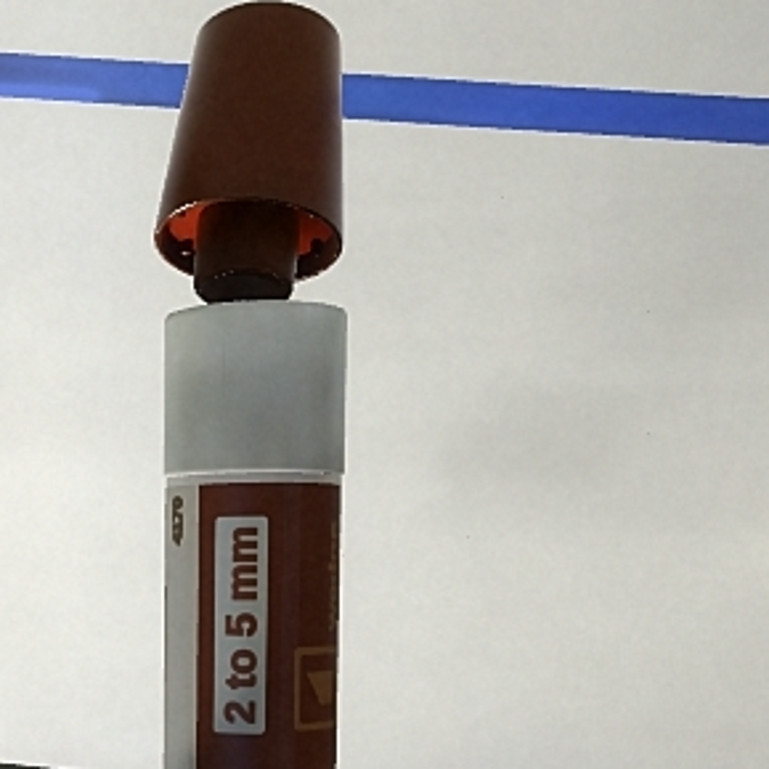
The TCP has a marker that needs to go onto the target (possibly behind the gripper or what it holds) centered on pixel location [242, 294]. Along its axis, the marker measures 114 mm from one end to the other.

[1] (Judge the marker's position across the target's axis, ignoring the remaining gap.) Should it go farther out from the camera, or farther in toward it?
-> Farther out from the camera, 2.5 mm.
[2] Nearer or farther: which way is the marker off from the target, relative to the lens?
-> Nearer
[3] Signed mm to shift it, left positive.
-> 1.5 mm
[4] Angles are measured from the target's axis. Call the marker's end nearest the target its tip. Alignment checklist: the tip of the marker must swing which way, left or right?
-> right
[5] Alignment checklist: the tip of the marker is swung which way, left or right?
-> left
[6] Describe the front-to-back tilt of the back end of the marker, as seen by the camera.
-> Leaning away from the camera
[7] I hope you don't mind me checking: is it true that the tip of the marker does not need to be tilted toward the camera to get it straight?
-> Yes
